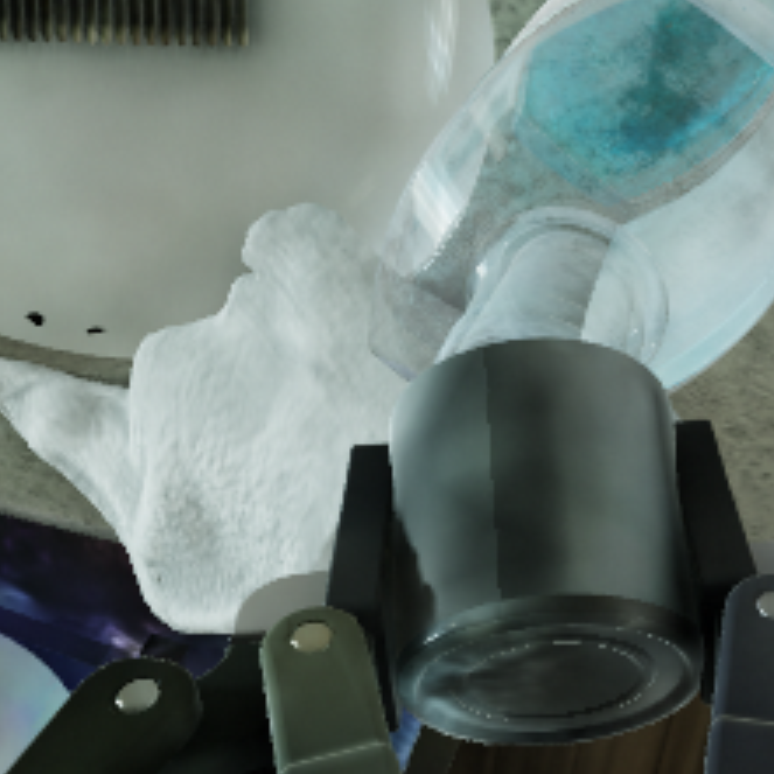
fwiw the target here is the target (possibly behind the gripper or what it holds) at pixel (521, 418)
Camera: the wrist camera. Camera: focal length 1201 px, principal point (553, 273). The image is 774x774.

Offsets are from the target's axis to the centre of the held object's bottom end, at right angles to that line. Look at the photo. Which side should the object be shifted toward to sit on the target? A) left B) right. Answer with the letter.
A
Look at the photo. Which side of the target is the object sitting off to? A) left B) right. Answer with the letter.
B
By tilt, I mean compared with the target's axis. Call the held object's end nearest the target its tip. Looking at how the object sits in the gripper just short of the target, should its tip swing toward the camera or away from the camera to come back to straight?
Its tip should swing 16.2° away from the camera.
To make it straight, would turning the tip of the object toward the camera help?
No
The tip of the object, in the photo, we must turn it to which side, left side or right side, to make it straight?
right
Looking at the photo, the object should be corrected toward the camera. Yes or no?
No
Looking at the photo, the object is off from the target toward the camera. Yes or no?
Yes
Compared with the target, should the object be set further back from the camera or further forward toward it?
Further back
